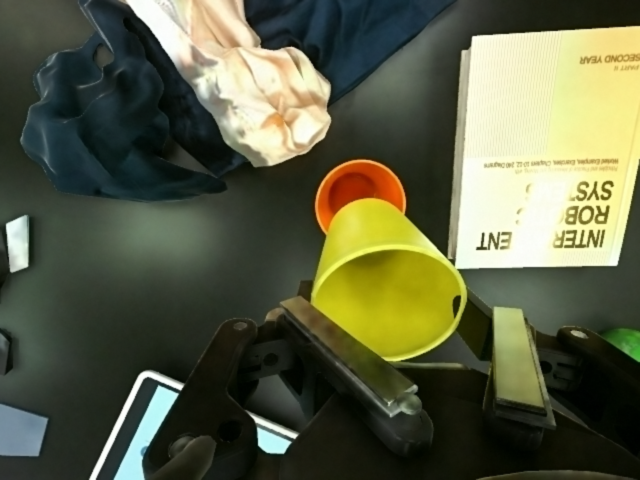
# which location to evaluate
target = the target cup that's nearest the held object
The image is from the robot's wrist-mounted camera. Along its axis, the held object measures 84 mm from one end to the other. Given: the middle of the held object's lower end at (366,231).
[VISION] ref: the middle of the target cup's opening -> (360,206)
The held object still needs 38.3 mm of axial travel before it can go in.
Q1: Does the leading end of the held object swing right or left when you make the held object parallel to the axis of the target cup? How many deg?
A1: Right, 1 deg
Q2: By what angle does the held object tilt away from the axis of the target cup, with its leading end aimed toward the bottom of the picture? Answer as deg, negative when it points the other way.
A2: -17
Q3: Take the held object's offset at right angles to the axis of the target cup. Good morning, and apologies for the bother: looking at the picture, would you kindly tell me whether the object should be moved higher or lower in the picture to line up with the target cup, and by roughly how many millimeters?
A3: Higher, by 14.3 mm
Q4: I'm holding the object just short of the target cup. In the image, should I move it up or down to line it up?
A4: up
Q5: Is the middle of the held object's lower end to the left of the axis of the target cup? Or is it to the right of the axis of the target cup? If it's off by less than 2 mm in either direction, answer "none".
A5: none
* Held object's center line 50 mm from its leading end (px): (376,271)
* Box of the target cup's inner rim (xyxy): [317, 162, 403, 247]
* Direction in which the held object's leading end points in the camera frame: [0.02, -0.50, 0.86]
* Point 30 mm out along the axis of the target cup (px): (364,210)
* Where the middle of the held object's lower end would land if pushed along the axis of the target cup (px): (361,222)
